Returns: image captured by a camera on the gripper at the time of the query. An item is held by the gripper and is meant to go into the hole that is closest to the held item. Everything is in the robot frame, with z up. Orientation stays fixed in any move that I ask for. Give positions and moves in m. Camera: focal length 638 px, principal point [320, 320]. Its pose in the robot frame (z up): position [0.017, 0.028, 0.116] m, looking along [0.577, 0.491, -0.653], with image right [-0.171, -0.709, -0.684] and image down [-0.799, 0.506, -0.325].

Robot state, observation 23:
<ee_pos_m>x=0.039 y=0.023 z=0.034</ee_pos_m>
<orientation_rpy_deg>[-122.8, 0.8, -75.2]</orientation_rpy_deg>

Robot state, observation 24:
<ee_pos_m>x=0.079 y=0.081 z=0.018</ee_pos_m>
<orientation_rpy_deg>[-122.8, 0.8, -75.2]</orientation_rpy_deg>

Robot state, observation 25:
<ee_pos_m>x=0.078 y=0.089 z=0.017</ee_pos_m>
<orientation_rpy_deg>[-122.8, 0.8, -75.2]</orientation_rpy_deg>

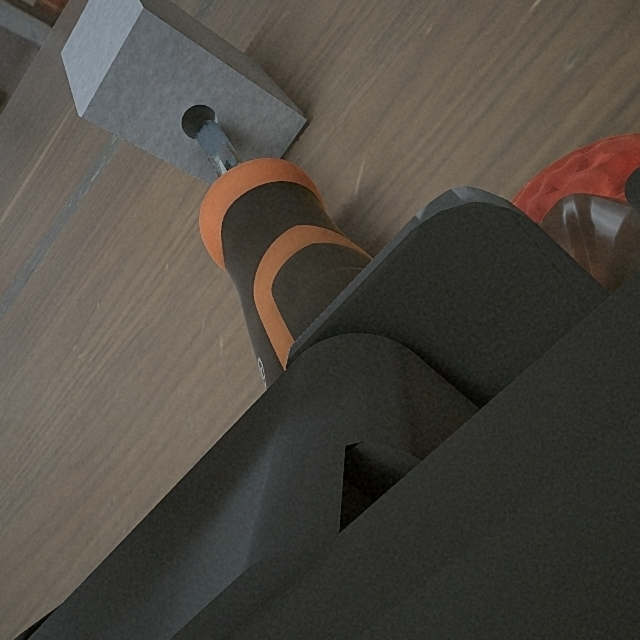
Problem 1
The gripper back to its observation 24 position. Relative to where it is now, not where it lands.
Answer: x=0.001 y=-0.008 z=0.001
